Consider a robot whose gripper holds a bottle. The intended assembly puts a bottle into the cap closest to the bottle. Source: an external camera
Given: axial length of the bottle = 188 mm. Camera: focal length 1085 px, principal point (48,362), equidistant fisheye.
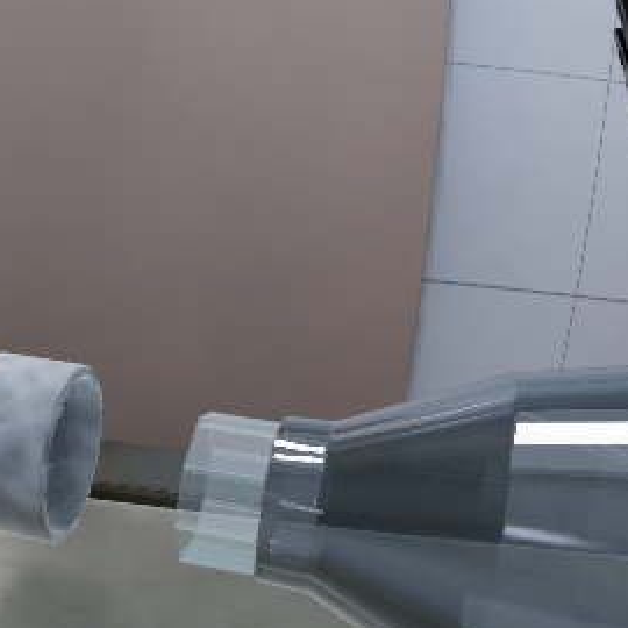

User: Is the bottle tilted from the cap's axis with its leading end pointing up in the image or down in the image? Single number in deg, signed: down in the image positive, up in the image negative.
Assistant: 0

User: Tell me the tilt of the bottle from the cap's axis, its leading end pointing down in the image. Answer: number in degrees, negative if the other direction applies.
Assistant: 0

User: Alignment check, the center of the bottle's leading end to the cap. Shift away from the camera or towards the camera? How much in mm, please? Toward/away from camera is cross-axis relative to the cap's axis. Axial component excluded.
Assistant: 1.5 mm away

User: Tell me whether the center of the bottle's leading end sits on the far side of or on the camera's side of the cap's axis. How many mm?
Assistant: 1.5 mm to the camera's side

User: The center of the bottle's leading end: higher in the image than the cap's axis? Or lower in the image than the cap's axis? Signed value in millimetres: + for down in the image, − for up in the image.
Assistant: 1.2

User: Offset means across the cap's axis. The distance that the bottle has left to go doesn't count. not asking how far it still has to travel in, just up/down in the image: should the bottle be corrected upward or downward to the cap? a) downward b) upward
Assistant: b
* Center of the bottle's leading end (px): (194,485)
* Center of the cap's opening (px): (74,455)
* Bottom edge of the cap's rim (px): (59,533)
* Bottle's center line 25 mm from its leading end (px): (356,513)
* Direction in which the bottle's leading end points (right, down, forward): [-0.93, -0.14, 0.33]
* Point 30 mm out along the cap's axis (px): (259,488)

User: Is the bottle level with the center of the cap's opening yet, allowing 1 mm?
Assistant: No
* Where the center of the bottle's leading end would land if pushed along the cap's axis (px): (70,462)
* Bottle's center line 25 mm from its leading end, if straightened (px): (356,513)
